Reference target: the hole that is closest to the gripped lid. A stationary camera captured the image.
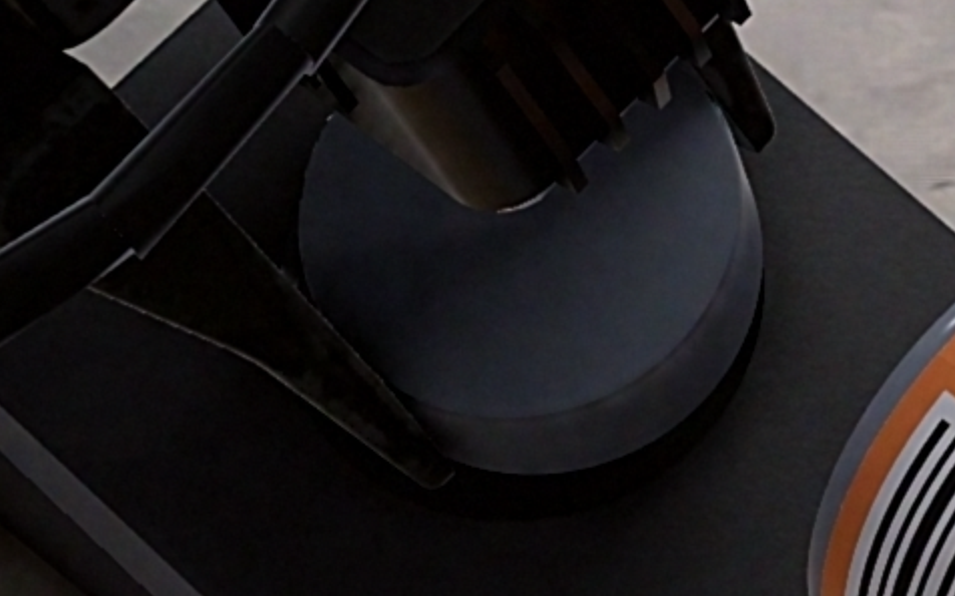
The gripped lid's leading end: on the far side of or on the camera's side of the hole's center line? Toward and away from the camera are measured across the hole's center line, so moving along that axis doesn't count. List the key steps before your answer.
Leading end at (543, 265), hole at (520, 291)
Gap along the axis ≈ 8.2 mm
Pushed straight in, it lands at (550, 294)
Its miss has a component of 10.6 px towards the camera
Scale that way ≈ 8.14 px/mm
Offset = 10.6 / 8.14 = 1.3 mm
Answer: camera's side

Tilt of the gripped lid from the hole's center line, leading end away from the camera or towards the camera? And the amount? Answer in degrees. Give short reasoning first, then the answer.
If it were straight, the gripped lid would be seen about 24° from end-on
It's seen about 22° from end-on
Its back end leans 24 - 22 = 2° towards the camera, so its leading end points away from the camera
Answer: away, 2°

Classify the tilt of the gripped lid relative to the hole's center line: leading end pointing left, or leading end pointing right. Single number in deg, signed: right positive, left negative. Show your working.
Leading end at (543, 265)
10 mm back along its center line: (529, 233)
If it were straight, that would be at (534, 229)
The difference has a component of 5.9 px left
At about 9.14 px/mm, that's 5.9 / 9.14 = 0.6 mm
Its back end leans asin(0.6 / 10) = 3° that way, so its leading end points right
Answer: 3
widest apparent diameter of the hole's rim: 489 px
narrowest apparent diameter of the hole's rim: 444 px
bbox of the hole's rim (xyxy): [277, 70, 764, 519]
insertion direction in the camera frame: [0.08, 0.38, 0.92]
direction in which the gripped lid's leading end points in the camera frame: [0.13, 0.33, 0.94]
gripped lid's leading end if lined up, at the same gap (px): (512, 262)
